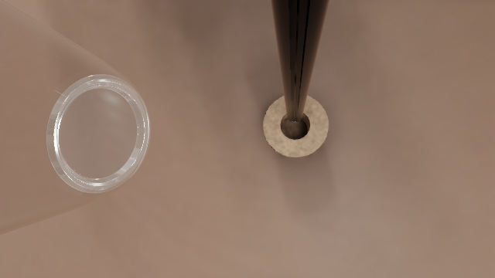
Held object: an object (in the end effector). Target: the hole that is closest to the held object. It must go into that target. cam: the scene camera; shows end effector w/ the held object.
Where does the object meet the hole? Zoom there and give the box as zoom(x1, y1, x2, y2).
zoom(250, 60, 350, 160)
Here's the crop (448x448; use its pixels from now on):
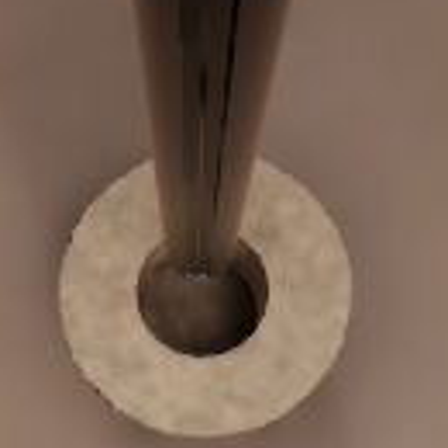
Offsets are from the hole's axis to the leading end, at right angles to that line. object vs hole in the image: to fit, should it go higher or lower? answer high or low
low
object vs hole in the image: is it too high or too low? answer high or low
high
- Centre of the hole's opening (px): (201, 291)
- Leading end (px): (199, 246)
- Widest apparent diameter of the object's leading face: 71 px
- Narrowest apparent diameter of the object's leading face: 68 px
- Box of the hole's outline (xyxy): [136, 227, 268, 356]
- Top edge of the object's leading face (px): (199, 212)
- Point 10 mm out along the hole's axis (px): (203, 274)
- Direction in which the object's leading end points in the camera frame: [0.19, 0.08, 0.98]
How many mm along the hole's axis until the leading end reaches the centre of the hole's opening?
Unclear when looking along the axis: roughly 0 to 6 mm. A side view would help.
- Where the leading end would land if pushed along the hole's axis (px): (199, 248)
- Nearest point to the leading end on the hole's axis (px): (201, 289)
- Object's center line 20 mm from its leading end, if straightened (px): (202, 194)
